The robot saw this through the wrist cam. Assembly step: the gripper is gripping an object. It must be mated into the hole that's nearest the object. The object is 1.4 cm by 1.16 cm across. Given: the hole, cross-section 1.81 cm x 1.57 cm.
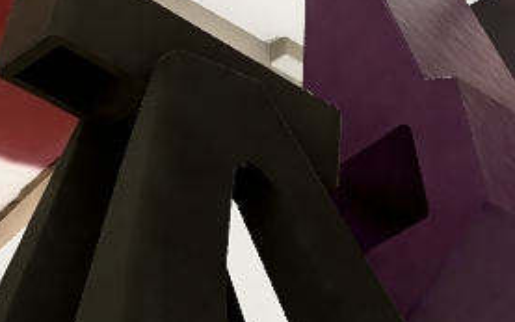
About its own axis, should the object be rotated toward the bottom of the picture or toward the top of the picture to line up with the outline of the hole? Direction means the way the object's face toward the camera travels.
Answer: Up

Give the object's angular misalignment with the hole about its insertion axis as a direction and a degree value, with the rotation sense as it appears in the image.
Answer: clockwise 11.9 deg

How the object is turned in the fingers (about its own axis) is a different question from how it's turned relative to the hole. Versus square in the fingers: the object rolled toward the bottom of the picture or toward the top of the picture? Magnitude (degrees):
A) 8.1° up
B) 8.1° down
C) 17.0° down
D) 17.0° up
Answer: B

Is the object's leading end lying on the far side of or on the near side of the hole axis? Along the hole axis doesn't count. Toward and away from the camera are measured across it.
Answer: Near side

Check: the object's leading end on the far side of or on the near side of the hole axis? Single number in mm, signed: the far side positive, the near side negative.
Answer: -3

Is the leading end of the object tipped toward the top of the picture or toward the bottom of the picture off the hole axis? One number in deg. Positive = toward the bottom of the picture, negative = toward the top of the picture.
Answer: 1.6

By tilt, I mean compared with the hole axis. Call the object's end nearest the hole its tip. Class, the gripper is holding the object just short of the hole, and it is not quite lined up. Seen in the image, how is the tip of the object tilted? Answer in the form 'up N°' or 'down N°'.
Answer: down 1.6°

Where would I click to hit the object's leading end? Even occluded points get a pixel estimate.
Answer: (306, 162)

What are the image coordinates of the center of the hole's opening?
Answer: (370, 195)

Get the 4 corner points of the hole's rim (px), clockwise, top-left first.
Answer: (319, 178), (408, 119), (430, 215), (332, 271)

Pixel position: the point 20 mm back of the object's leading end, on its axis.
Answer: (190, 98)

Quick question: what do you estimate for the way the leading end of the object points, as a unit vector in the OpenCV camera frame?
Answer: [0.78, 0.48, 0.40]

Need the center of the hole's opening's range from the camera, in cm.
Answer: 15.2 cm

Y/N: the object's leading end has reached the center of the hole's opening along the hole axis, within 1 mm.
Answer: No

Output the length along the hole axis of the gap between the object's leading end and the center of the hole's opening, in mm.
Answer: 15

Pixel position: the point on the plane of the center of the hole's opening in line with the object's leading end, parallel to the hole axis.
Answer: (385, 203)

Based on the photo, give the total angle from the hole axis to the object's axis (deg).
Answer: 1.7
